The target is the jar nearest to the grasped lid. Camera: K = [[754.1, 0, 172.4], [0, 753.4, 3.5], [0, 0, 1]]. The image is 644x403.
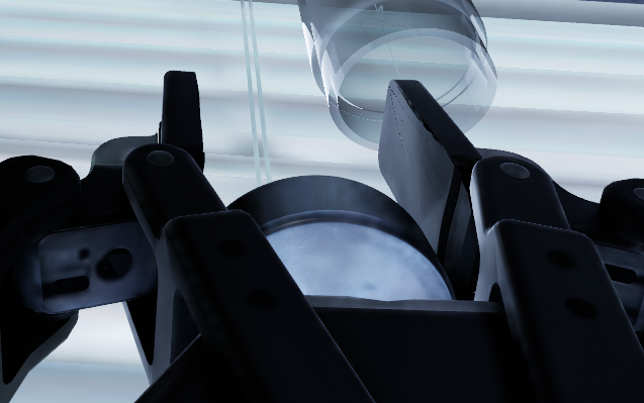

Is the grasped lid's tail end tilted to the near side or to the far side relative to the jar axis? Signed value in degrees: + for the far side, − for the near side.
-19
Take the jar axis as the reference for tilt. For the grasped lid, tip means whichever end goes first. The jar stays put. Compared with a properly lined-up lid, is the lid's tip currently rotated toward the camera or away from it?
The tip is rotated 19° away from the camera.
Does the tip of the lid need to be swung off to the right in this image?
Yes.
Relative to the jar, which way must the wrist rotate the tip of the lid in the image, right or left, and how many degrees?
Right, 7 degrees
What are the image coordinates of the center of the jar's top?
[412, 94]
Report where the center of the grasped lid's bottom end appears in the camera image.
[309, 286]
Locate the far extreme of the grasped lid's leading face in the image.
[342, 385]
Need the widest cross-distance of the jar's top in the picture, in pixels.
172 px
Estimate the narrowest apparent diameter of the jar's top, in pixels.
122 px
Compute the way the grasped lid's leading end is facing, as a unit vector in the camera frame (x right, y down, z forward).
[0.00, -0.25, 0.97]
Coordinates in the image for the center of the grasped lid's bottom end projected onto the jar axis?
[479, 282]
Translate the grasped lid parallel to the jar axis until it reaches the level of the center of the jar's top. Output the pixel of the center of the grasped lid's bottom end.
[282, 99]
